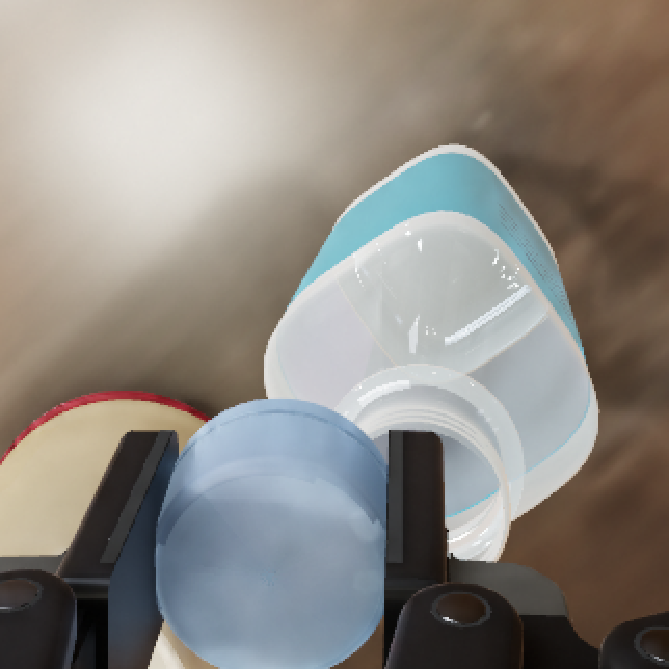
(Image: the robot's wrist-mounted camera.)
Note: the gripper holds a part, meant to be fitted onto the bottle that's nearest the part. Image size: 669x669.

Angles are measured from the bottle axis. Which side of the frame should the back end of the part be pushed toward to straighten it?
Left
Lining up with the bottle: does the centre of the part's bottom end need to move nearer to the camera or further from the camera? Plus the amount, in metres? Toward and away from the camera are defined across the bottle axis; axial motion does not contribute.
0.0017 m further
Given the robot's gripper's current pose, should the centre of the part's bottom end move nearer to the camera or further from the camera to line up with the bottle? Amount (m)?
0.0017 m further
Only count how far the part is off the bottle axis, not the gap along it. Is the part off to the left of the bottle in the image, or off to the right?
It's off to the left.
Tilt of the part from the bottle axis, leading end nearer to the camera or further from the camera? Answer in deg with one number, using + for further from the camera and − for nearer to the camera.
-6
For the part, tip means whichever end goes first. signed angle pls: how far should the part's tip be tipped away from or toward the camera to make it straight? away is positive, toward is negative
+6°
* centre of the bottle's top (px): (416, 514)
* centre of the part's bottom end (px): (282, 502)
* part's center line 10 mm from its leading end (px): (275, 547)
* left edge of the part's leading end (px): (170, 479)
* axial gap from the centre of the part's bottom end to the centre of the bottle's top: 0.0104 m
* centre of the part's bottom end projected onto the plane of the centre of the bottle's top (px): (294, 469)
